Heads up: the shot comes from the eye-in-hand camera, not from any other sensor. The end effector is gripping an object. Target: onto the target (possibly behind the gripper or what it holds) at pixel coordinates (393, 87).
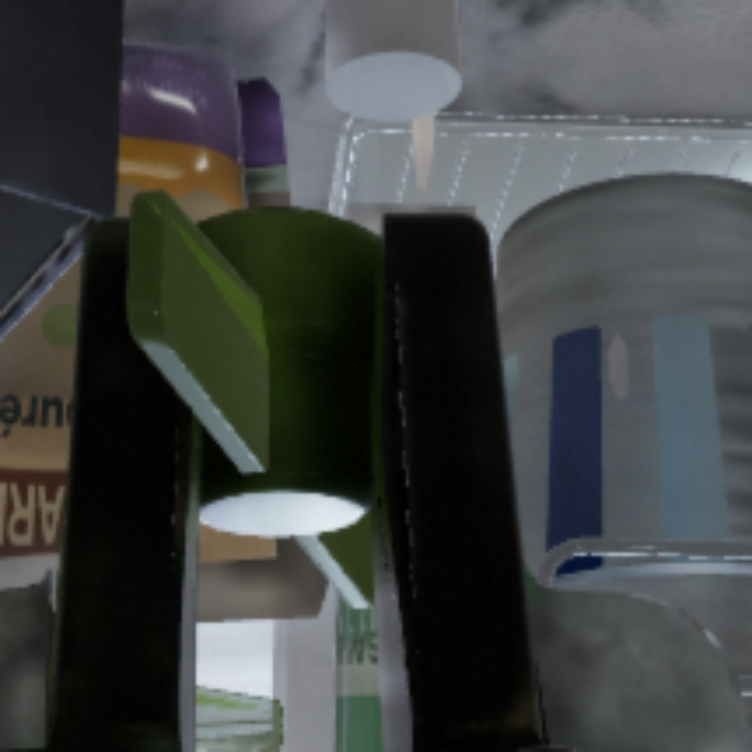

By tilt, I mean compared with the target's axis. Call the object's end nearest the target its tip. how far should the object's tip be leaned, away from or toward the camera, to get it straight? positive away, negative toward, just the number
+2.0°

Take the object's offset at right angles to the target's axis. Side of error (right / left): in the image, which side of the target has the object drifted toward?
Left

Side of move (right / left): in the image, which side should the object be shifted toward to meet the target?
Right

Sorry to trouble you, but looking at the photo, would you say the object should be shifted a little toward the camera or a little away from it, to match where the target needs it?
toward

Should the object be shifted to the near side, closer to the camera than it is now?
Yes
